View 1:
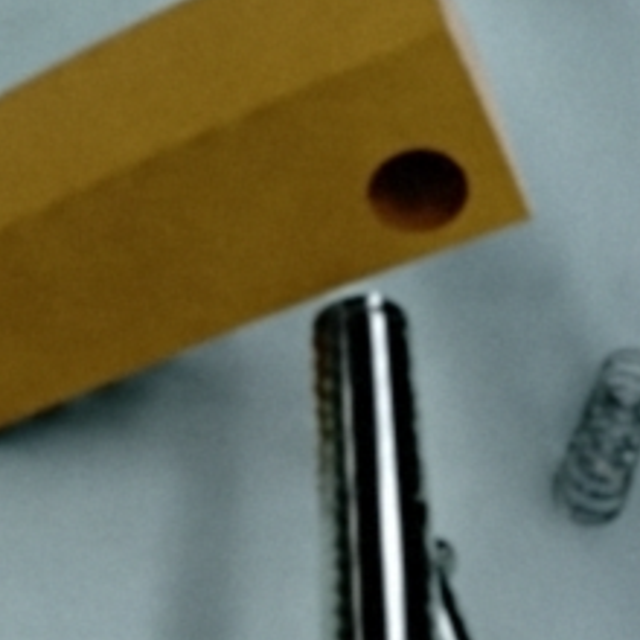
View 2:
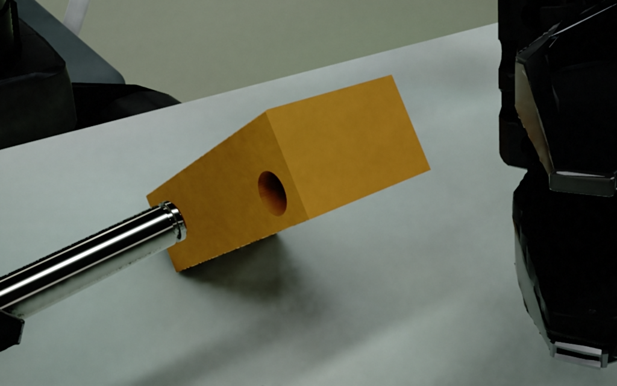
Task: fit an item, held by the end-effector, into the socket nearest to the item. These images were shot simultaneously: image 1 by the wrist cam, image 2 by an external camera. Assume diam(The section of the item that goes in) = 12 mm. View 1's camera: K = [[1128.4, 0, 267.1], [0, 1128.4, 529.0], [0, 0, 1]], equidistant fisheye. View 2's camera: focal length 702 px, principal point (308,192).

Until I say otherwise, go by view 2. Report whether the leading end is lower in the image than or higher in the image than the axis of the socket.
Higher

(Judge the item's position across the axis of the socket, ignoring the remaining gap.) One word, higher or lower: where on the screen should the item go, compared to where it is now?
lower

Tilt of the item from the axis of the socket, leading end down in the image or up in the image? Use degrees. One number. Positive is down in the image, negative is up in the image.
-5.7

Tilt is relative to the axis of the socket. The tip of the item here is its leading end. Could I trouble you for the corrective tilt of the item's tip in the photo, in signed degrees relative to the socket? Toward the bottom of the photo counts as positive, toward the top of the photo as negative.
+5.7°

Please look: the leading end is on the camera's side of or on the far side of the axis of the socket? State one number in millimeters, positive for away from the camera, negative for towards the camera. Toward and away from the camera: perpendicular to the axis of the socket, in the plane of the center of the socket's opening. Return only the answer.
9.1

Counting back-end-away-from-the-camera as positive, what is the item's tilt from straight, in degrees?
2.3 degrees

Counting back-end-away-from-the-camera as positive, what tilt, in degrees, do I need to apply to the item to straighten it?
-2.3 degrees
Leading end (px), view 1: (360,326)
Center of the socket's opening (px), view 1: (418,192)
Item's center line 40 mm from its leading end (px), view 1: (380,629)
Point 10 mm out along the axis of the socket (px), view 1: (426,235)
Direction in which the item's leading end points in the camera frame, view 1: [0.00, -0.83, 0.55]
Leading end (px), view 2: (175,219)
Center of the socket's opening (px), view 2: (272,193)
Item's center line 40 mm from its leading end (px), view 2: (39,285)
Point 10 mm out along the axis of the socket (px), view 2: (243,204)
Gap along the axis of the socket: 27.0 mm
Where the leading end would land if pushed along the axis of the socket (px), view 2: (254,191)
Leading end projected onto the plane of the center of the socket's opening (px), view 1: (349,198)
